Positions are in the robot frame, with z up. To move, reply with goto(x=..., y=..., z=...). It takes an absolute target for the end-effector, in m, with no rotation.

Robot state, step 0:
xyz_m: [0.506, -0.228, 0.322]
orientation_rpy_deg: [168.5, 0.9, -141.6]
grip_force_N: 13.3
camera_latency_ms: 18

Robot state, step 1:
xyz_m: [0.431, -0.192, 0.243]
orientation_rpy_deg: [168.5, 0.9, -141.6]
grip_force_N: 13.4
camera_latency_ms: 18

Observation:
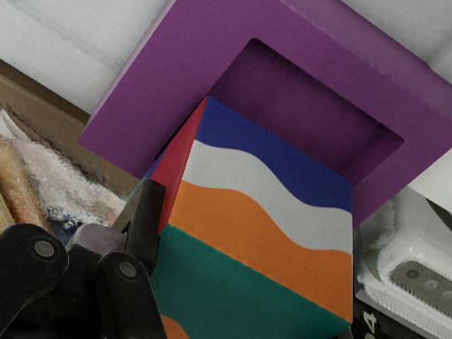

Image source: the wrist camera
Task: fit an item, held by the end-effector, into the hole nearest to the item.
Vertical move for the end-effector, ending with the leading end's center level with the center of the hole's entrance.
goto(x=0.431, y=-0.192, z=0.233)
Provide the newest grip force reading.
13.4 N
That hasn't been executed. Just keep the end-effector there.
goto(x=0.431, y=-0.192, z=0.243)
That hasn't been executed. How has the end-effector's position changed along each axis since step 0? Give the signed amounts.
[-0.075, 0.036, -0.079]
